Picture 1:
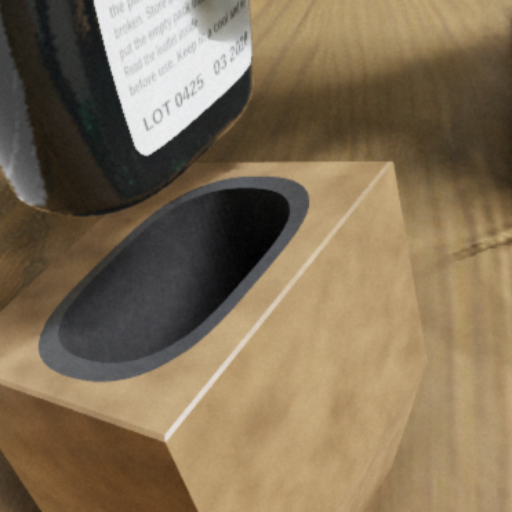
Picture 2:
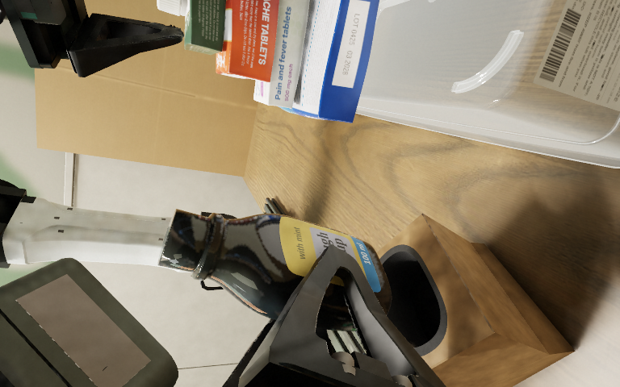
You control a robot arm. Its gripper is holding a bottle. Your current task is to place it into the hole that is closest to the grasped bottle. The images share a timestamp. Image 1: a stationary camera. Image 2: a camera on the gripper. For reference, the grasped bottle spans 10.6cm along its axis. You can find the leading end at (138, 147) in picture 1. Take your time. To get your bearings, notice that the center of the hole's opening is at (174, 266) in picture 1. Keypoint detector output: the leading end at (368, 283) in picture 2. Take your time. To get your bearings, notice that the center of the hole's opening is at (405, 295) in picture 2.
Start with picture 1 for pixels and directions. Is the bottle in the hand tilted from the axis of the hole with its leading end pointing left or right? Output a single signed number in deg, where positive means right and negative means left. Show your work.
Leading end at (138, 147)
20 mm back along its center line: (110, 35)
If it were straight, that would be at (96, 37)
The difference has a component of 13.9 px right
At about 6.32 px/mm, that's 13.9 / 6.32 = 2.2 mm
Its tail end leans asin(2.2 / 20) = 6° that way, so its leading end points left
=> -6
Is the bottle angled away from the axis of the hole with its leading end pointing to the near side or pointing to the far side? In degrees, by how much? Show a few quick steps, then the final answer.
If it were straight, the bottle would be seen about 69° from end-on
It's seen about 64° from end-on
Its tail end leans 69 - 64 = 5° to the near side, so its leading end points to the far side
=> far side, 5°
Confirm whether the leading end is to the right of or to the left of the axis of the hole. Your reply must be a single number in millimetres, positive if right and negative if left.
1.5
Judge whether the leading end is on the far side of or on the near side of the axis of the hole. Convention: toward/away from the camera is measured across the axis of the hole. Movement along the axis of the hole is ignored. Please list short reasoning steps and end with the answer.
Picture 1: leading end at (138, 147), hole at (174, 266)
Picture 2: leading end at (368, 283), hole at (405, 295)
Let g be the gap along the axis, d the offset away from picture 1's camera, and s the offset to the right in picture 1
s ≈ 1.5 mm
In picture 1 it looks 21.9 mm out along the axis: 0.86 g + 0.51 d = 21.9
In picture 2 it looks 19.6 mm out along the axis: 0.65 g - 0.75 d - 0.08 s = 19.6
Solving: g = 27.1 mm, d = -2.8 mm
=> near side
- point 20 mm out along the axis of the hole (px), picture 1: (141, 179)
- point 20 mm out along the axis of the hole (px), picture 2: (381, 285)
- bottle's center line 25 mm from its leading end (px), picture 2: (330, 275)
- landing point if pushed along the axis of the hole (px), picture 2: (400, 296)
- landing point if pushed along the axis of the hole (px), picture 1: (184, 269)
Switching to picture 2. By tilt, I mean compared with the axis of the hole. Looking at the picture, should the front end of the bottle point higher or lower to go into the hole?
lower
